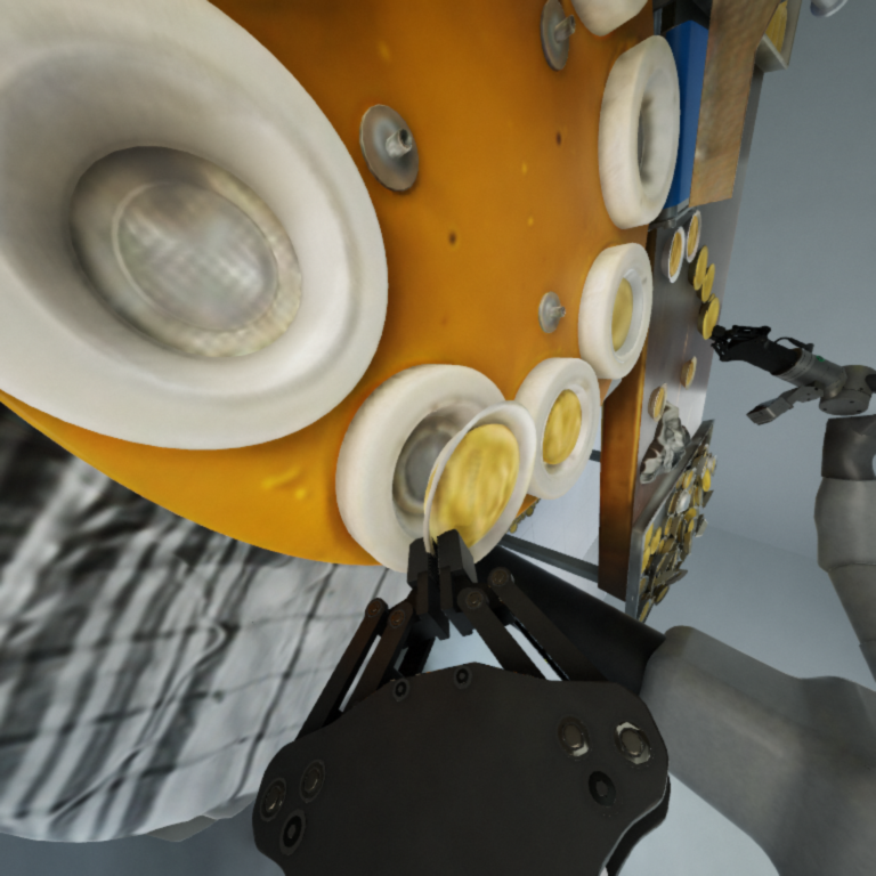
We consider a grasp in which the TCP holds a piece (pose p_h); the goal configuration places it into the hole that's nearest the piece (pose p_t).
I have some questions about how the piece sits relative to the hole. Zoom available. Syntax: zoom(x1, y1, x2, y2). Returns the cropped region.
zoom(290, 330, 540, 580)
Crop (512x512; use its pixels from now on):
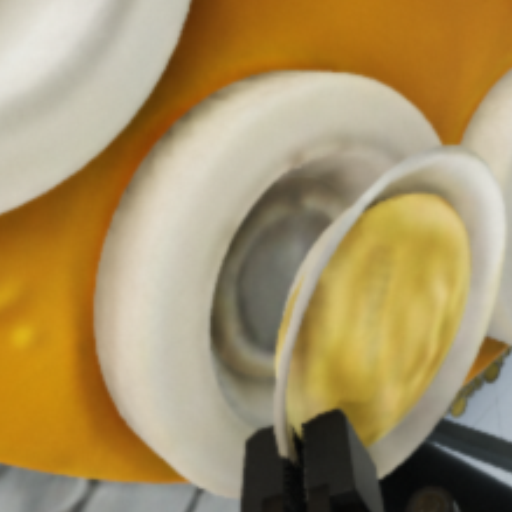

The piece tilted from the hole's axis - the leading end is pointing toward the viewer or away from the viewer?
Toward

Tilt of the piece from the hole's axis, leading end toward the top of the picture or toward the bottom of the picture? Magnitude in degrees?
Up, 4°

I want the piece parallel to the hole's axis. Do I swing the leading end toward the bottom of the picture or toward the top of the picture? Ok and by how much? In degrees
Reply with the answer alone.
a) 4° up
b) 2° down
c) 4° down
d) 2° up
c

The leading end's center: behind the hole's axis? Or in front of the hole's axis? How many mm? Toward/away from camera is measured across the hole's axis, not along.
In front, 6.6 mm

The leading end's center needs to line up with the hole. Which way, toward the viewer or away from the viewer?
Away

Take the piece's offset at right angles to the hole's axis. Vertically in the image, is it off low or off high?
High

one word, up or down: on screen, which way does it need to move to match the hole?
down

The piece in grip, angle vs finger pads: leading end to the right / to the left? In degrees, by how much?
Left, 43°

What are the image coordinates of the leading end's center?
(356, 300)

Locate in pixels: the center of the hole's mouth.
(332, 295)

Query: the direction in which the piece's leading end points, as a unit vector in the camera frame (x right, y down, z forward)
[-0.71, -0.30, 0.64]

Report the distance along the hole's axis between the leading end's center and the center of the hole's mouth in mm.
12.6 mm

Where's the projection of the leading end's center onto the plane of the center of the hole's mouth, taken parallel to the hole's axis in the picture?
(316, 284)

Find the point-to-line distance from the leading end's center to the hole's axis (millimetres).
6.7 mm
